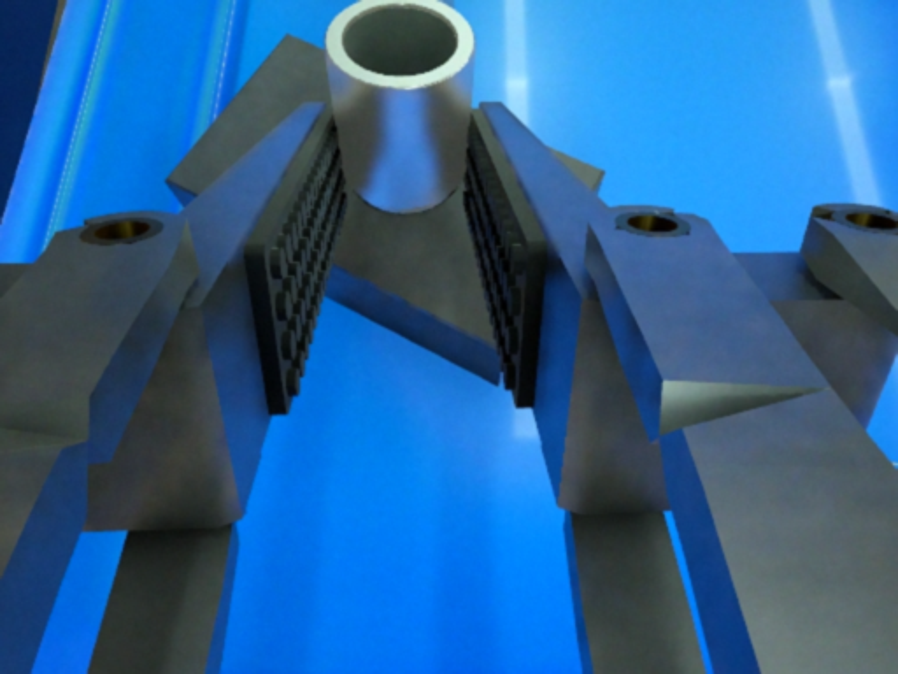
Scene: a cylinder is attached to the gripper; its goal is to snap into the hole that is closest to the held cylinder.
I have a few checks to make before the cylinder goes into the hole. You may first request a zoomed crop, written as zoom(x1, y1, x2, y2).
zoom(160, 0, 630, 470)
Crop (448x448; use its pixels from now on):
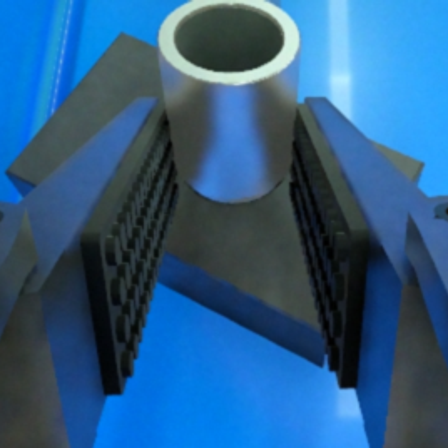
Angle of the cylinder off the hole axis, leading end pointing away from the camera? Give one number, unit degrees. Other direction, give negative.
-9
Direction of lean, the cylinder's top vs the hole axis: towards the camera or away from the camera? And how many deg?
away, 9°
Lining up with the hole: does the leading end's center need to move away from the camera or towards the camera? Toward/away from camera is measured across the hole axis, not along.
away
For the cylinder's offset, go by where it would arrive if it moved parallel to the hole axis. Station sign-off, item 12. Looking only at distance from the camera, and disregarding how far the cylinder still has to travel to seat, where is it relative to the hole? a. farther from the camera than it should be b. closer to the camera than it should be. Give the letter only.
b
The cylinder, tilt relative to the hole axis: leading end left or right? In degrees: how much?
left, 4°
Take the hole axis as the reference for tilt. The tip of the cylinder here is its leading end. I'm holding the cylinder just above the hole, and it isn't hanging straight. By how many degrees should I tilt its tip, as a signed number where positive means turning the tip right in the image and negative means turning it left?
4°
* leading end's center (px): x=233, y=166
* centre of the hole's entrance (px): x=234, y=155
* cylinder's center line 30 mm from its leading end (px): x=229, y=41
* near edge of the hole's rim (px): x=240, y=204
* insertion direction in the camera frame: [0.02, 0.36, 0.93]
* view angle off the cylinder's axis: 45°
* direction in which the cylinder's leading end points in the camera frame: [-0.03, 0.51, 0.86]
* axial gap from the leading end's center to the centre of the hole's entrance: 11.8 mm
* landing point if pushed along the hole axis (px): x=238, y=196
